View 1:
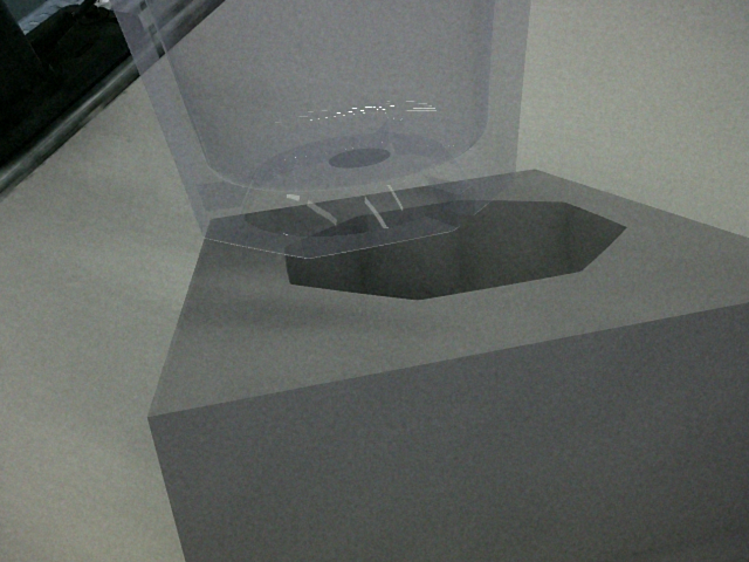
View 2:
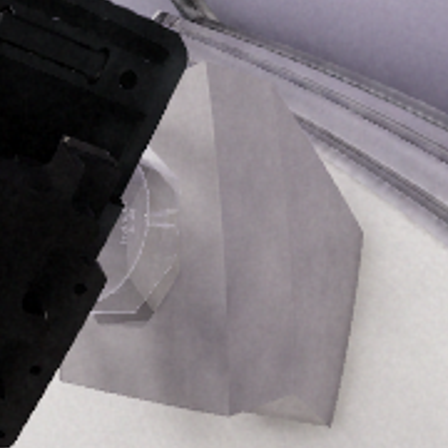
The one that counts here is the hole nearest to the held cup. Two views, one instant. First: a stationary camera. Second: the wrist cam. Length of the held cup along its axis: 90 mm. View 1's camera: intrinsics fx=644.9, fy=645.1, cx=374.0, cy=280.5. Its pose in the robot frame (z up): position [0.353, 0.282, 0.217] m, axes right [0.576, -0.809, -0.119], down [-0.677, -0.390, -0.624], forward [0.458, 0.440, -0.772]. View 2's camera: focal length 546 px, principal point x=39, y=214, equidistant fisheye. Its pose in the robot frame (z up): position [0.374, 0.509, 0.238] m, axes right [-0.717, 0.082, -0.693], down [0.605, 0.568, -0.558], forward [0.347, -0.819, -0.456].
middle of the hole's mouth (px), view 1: x=444, y=237
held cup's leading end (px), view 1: x=353, y=189
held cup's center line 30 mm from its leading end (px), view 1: x=331, y=38
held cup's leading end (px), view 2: x=118, y=228
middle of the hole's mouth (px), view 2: x=116, y=239
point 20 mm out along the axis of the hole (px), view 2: x=76, y=239
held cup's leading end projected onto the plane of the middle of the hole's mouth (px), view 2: x=147, y=229
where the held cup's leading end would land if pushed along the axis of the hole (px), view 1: x=361, y=254

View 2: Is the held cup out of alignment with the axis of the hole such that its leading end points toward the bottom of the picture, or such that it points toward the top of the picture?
down

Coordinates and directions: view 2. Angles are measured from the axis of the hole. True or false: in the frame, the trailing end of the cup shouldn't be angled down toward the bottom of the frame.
False

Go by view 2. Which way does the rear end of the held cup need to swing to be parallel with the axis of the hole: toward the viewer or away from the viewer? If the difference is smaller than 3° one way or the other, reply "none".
none

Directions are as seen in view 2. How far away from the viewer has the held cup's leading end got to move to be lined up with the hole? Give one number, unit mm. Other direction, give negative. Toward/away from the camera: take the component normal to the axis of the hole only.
19

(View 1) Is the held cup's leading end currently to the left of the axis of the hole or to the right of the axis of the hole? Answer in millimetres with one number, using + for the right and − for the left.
-18

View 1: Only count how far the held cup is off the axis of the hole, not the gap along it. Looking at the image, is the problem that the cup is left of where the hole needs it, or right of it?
It's left of it.

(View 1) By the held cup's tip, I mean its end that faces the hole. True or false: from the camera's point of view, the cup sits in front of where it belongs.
True

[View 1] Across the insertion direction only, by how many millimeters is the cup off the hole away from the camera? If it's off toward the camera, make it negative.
-6 mm
